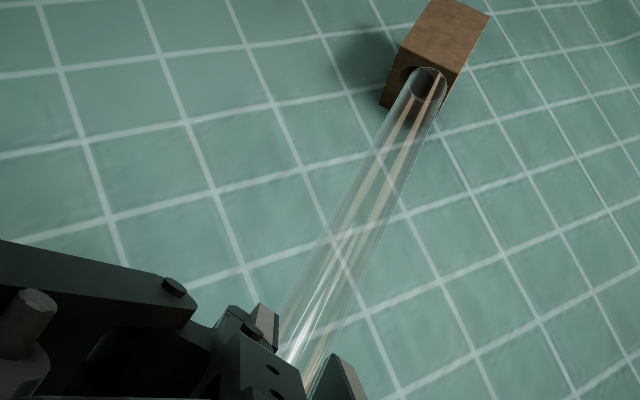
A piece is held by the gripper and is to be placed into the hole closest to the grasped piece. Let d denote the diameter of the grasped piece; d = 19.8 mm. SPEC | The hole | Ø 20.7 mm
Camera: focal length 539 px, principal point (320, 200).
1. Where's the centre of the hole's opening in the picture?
(417, 82)
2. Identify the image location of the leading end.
(427, 85)
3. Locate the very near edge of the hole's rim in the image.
(424, 69)
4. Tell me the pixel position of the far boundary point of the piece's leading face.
(418, 100)
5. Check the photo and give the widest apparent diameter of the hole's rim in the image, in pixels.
38
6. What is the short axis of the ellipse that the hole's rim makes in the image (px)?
29
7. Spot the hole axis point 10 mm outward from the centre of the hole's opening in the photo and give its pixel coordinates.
(410, 93)
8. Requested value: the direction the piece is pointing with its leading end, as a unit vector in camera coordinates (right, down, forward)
[0.37, -0.61, 0.70]
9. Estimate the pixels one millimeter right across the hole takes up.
1.9
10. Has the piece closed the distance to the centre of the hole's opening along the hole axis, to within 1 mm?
no
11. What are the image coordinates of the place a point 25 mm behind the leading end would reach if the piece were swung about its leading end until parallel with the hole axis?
(408, 117)
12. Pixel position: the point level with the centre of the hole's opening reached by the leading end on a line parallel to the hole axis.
(437, 67)
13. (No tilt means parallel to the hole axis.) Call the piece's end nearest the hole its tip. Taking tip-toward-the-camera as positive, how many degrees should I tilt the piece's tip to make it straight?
13 degrees
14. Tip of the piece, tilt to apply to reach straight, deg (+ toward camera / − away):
13°
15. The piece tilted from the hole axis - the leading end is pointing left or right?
left
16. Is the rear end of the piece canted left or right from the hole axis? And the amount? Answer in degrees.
2° right
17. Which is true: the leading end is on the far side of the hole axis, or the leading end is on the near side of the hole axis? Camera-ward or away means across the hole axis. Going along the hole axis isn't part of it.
near side
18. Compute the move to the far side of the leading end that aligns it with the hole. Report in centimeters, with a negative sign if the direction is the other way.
1.5
